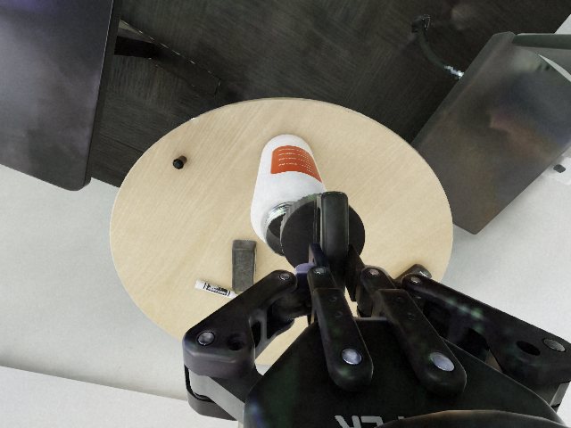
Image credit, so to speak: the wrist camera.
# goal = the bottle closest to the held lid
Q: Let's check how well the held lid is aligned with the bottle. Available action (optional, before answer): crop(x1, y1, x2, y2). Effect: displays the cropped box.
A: crop(250, 160, 440, 350)
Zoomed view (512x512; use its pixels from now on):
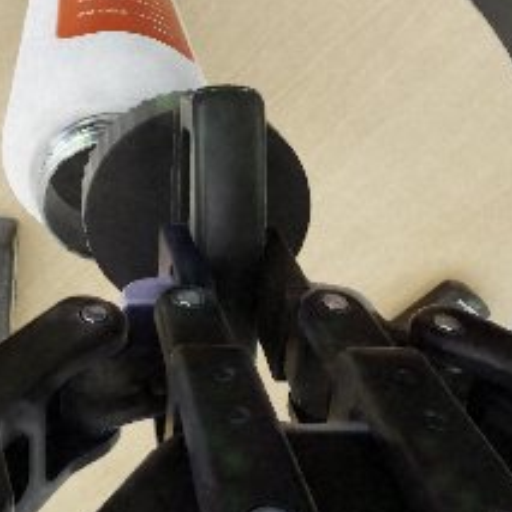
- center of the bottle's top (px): [117, 205]
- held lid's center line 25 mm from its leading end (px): [199, 222]
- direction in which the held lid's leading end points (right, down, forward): [-0.02, -0.29, 0.96]
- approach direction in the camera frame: [-0.02, -0.51, 0.86]
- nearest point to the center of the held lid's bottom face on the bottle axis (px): [119, 236]
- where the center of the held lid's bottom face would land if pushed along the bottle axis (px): [179, 162]
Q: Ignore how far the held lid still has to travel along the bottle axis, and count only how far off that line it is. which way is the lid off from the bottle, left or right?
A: right
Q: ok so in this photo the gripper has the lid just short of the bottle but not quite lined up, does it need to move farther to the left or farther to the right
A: farther to the left
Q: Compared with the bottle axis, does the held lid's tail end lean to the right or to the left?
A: right
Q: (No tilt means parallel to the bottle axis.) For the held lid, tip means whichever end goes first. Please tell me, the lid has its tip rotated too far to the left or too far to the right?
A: Too far to the left.
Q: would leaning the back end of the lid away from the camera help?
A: yes
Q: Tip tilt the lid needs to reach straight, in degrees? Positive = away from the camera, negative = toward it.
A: -13.5°
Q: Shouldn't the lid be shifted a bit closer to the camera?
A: No
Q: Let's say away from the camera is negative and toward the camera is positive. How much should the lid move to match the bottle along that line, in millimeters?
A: -14.5 mm
